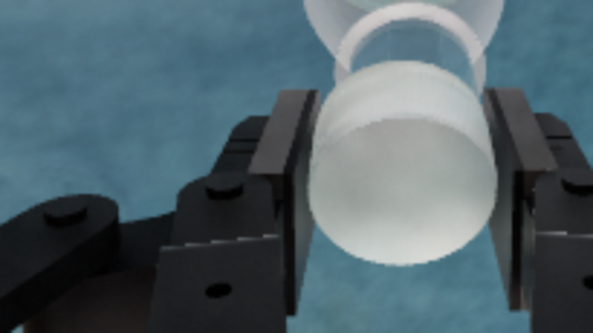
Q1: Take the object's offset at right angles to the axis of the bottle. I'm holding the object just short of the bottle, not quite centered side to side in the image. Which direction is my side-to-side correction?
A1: Rightward.
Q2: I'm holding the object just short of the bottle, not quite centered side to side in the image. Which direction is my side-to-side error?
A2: Leftward.
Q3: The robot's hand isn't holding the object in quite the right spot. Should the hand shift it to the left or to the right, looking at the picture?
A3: It should shift it to the right.
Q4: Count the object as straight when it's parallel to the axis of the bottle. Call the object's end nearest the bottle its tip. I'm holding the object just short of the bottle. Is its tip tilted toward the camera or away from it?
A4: Toward the camera.
